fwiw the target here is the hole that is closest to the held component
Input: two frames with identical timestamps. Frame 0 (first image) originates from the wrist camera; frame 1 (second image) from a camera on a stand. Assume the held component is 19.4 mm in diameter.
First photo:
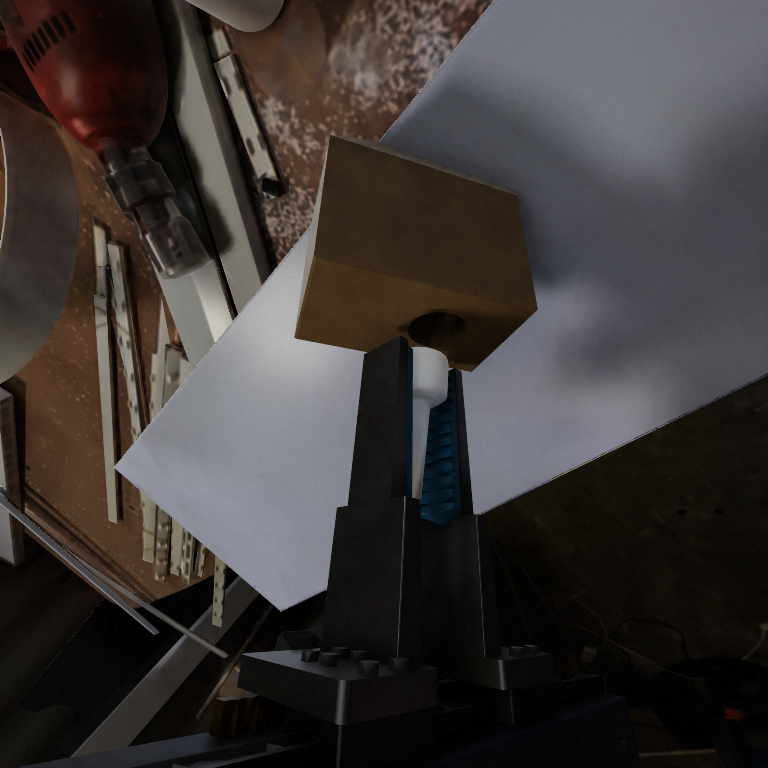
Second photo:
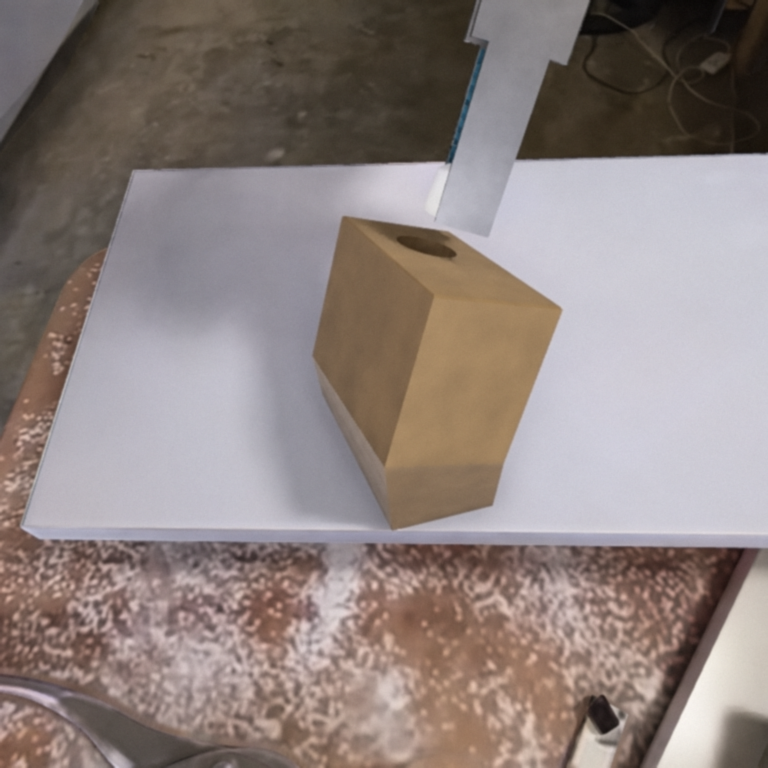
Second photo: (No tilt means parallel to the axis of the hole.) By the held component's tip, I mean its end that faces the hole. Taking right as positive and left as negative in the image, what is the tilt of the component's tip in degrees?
-4°
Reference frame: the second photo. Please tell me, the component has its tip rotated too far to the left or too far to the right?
Too far to the left.
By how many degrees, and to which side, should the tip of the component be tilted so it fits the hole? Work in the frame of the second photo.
4° to the right
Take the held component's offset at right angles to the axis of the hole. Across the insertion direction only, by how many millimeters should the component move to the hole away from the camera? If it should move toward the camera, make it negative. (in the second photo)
+3.5 mm
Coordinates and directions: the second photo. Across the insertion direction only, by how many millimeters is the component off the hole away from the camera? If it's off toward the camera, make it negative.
-3.5 mm
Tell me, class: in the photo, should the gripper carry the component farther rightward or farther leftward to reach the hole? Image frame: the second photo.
It should carry it farther leftward.
